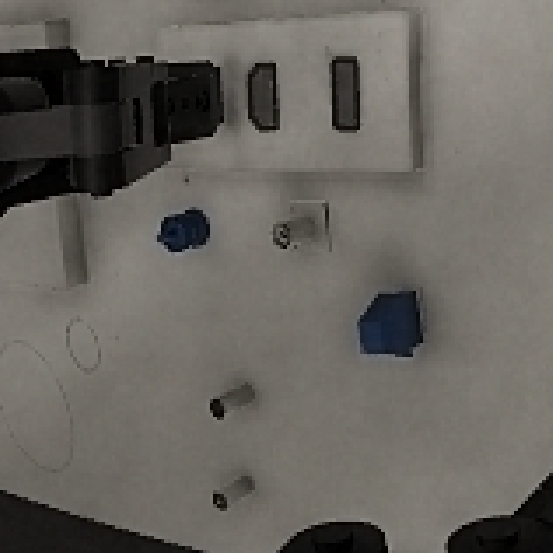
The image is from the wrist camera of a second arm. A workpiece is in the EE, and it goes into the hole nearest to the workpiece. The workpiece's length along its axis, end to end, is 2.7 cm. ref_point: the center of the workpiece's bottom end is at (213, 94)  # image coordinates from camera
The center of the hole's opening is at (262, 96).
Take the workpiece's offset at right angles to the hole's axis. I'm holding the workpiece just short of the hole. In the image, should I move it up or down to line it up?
down
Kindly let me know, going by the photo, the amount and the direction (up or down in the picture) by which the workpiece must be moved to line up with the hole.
Down, 2.6 mm
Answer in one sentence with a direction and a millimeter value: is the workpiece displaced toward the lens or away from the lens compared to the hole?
It is displaced 5.1 mm toward the lens.
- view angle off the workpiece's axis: 43°
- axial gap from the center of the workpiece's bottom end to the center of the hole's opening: 31.1 mm
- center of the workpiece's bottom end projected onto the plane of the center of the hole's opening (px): (273, 87)
